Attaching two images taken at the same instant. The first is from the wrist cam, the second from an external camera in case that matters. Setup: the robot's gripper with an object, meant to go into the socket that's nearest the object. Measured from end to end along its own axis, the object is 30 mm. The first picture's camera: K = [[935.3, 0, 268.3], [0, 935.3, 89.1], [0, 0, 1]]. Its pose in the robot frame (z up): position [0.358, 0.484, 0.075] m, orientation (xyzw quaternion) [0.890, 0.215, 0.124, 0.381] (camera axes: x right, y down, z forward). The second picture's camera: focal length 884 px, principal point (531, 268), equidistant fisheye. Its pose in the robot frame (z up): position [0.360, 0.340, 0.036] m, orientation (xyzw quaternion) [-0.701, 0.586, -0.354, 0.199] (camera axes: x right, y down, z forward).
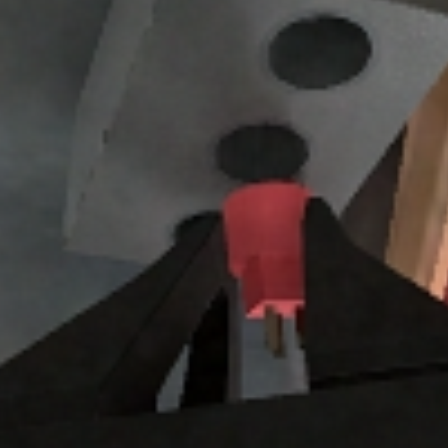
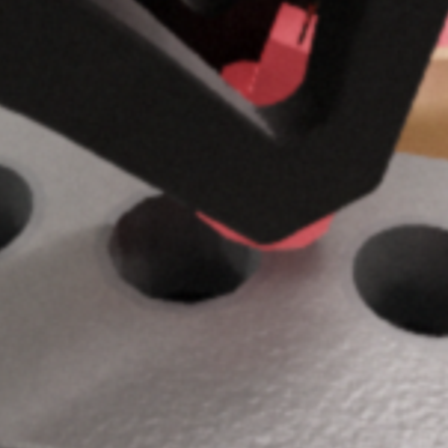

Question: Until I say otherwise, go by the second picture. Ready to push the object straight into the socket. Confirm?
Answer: Not yet. Tilt the object's tail end 14° to the left and 6° nearer to the camera, pivoting on its leading end. Shift the object 7.7 mm to the left and 2.5 mm nearer to the camera. Then push it straight in.
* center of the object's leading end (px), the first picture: (267, 197)
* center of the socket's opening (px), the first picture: (261, 154)
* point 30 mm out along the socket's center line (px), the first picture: (270, 295)
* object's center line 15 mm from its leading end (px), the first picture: (276, 273)
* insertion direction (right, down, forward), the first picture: [-0.06, -0.73, 0.68]
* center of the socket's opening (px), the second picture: (186, 243)
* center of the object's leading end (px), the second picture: (254, 203)
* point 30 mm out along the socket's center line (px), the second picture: (192, 6)
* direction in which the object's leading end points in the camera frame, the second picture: [-0.46, 0.74, 0.49]
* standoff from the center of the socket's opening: 4.1 mm
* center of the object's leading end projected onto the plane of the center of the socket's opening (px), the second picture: (252, 229)
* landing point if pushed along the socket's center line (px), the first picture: (266, 180)
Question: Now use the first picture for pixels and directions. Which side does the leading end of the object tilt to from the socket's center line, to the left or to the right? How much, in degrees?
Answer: 2° left
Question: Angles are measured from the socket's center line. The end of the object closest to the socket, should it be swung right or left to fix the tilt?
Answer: It should be swung right.
